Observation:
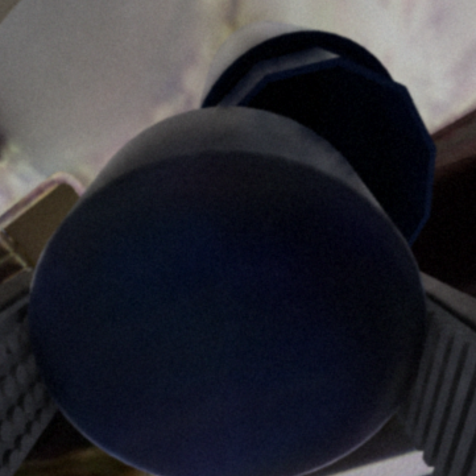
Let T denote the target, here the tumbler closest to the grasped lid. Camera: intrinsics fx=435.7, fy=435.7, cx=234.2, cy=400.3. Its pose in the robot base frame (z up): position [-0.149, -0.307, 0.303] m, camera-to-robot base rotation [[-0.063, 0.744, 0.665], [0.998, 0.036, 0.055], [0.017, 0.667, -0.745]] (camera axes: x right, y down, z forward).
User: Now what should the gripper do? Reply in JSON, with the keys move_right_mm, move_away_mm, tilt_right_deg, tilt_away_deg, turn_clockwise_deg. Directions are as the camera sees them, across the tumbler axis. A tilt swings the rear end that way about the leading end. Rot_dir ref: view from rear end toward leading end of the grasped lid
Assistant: {"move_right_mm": 22.8, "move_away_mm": -2.9, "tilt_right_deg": 1, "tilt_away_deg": 0, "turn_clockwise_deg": 0}
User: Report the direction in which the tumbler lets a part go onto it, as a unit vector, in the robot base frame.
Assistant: [0.00, 0.00, -1.00]
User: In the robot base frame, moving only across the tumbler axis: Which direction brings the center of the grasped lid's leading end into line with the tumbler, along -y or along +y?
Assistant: +y
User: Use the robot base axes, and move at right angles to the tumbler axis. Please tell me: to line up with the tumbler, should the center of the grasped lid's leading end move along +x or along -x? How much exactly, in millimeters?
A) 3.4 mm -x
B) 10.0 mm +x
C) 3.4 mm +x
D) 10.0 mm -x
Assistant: D
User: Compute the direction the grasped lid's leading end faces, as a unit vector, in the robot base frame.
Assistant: [-0.01, 0.01, -1.00]
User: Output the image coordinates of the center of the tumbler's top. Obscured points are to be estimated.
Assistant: [313, 208]
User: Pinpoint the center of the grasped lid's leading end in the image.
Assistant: [229, 280]
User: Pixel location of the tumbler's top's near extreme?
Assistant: [293, 63]
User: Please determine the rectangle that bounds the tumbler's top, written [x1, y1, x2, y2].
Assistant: [194, 57, 434, 313]
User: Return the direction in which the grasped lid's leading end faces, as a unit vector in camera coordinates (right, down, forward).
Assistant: [-0.01, -0.67, 0.74]
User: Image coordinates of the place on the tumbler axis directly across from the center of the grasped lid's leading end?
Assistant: [328, 242]
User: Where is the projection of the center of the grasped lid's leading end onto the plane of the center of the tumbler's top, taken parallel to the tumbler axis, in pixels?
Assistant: [228, 243]
